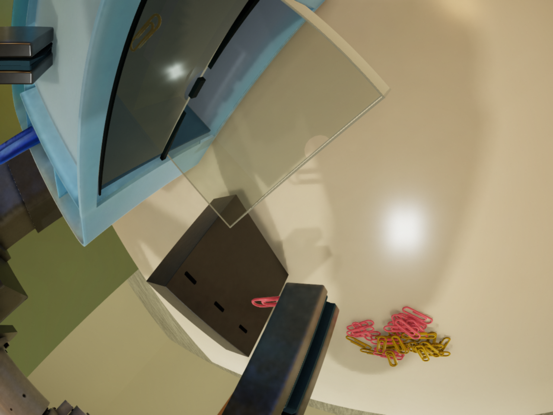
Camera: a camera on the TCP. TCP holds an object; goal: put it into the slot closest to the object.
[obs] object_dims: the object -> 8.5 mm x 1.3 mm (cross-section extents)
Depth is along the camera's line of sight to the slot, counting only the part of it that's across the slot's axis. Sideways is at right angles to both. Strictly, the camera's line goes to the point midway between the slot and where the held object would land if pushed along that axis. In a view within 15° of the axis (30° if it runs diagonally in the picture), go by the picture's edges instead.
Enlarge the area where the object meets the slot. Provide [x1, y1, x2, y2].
[200, 240, 300, 340]
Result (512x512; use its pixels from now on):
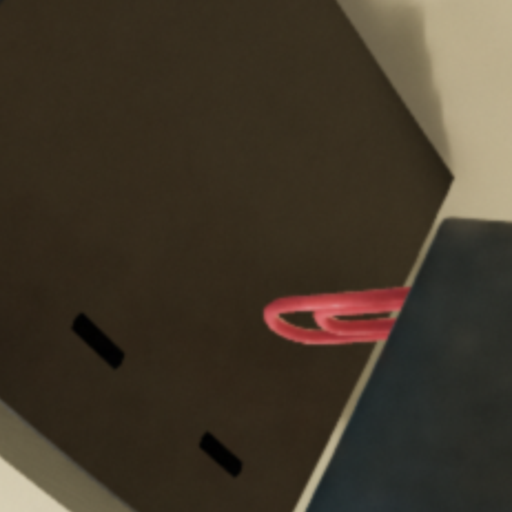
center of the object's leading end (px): (269, 323)
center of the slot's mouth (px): (98, 341)
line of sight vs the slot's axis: 43°
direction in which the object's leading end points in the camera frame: [-0.87, 0.24, 0.42]
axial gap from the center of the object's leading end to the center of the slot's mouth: 24.2 mm
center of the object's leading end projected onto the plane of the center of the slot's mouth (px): (112, 294)
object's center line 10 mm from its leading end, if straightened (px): (345, 335)
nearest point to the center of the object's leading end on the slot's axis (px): (255, 376)
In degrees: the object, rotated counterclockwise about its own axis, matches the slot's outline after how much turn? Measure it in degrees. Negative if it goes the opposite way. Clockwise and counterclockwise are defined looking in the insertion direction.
-4
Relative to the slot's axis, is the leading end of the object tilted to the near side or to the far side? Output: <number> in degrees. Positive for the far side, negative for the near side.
-5
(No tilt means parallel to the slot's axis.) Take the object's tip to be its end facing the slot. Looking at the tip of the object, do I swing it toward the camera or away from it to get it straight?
Away
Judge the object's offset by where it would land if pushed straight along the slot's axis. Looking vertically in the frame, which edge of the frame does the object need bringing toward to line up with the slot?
The bottom edge
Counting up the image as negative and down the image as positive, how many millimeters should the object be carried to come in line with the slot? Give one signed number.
+5.8 mm
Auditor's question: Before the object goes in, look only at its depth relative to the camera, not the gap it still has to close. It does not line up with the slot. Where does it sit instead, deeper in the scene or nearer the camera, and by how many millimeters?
Deeper in the scene, 0.7 mm
